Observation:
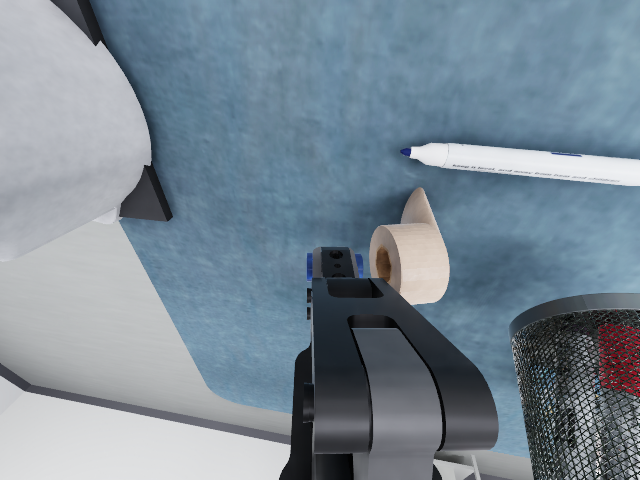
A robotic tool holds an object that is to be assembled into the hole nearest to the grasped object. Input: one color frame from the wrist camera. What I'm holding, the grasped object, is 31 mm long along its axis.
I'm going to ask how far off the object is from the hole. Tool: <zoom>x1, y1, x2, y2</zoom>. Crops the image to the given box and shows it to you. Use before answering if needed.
<zoom>280, 180, 430, 330</zoom>
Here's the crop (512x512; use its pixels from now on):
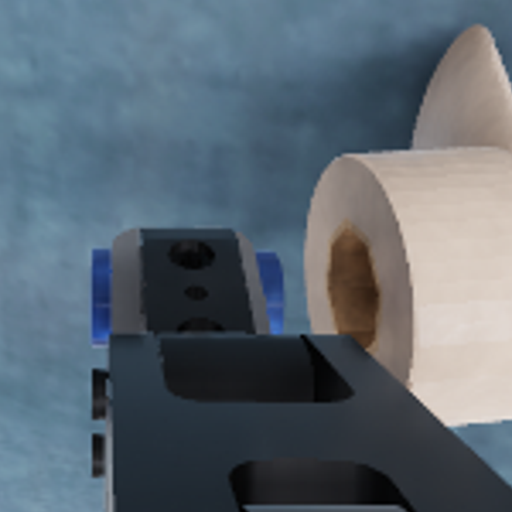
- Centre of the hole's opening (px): [351, 291]
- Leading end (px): [275, 296]
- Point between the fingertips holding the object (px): [178, 325]
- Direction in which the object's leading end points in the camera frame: [1.00, 0.00, 0.05]
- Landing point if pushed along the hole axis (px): [342, 291]
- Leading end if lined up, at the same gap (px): [282, 297]
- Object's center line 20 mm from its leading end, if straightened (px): [159, 305]
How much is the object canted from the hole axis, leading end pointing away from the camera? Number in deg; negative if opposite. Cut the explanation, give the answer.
-5
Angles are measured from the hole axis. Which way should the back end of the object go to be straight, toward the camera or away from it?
Toward the camera, by 5°.
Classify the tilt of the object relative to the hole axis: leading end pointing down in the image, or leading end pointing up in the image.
Down
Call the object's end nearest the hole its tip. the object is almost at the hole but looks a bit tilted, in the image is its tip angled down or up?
its tip is angled down.
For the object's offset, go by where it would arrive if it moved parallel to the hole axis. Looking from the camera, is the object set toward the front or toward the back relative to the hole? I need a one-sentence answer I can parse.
It is set toward the back.
